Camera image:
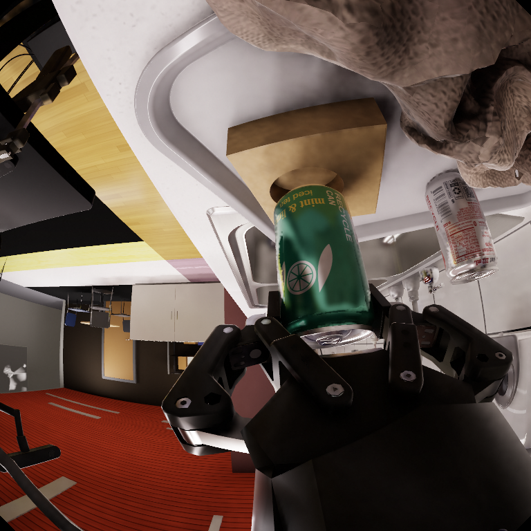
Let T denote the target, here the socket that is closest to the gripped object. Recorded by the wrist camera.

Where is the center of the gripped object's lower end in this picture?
[309, 204]
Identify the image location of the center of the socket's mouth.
[307, 190]
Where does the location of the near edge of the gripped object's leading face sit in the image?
[306, 183]
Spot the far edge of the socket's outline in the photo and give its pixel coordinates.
[309, 208]
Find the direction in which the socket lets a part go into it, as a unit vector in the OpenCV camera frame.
[-0.04, -0.95, 0.30]
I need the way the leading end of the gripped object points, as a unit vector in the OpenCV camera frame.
[-0.03, -0.88, 0.48]
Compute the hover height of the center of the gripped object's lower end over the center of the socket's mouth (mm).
11.5
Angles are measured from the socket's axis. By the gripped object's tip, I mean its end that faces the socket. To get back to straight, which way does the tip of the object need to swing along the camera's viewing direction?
Toward the camera
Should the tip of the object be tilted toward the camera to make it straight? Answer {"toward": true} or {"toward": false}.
{"toward": true}
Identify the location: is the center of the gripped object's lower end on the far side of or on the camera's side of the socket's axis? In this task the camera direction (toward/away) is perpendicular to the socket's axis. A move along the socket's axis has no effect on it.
far side
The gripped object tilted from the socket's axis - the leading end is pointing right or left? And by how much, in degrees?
2 deg left
